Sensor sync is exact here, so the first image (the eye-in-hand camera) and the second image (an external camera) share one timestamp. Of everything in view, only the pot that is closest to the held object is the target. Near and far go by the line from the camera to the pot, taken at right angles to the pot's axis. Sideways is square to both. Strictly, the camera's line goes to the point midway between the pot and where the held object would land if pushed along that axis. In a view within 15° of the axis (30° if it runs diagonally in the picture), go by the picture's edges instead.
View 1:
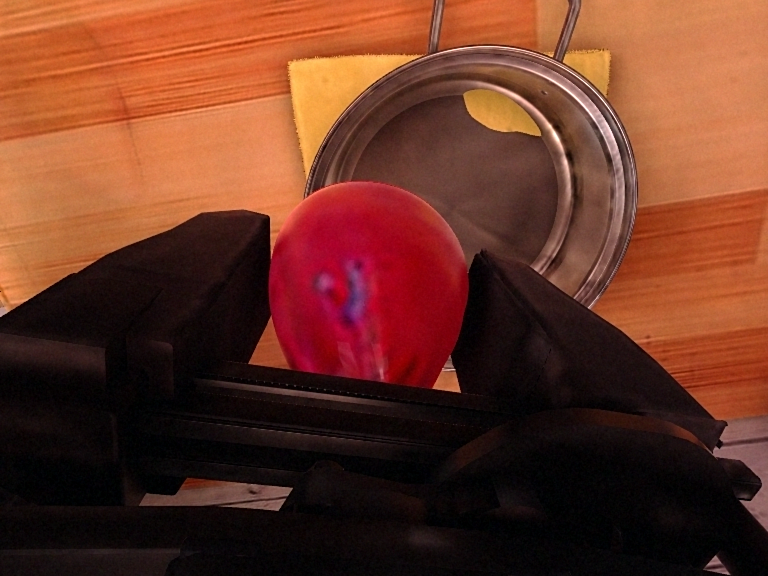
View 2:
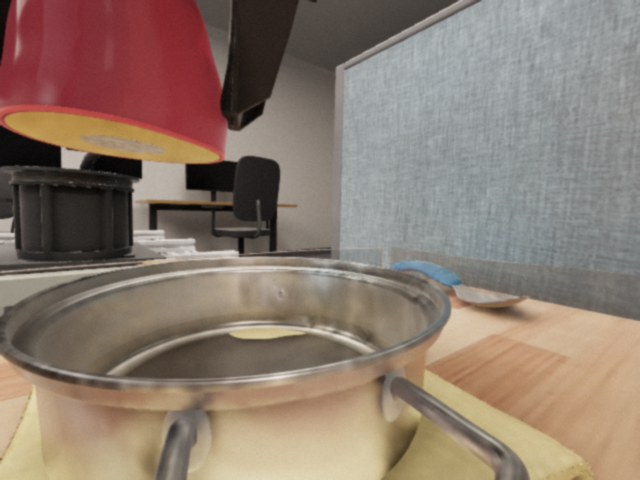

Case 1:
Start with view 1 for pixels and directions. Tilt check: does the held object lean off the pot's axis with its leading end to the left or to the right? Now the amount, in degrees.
Left, 3 deg
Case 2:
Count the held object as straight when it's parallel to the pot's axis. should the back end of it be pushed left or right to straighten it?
left
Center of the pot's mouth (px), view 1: (468, 231)
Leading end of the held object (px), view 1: (365, 273)
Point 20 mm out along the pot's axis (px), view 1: (482, 251)
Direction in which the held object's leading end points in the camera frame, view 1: [-0.06, -0.38, 0.92]
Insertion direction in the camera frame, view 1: [0.00, -0.39, 0.92]
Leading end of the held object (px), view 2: (124, 144)
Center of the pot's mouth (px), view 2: (257, 283)
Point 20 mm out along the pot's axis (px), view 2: (257, 210)
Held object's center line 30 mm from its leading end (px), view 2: (128, 1)
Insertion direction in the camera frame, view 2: [-0.02, 1.00, 0.09]
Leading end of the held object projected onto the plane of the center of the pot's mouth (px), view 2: (129, 296)
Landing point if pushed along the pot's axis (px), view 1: (369, 233)
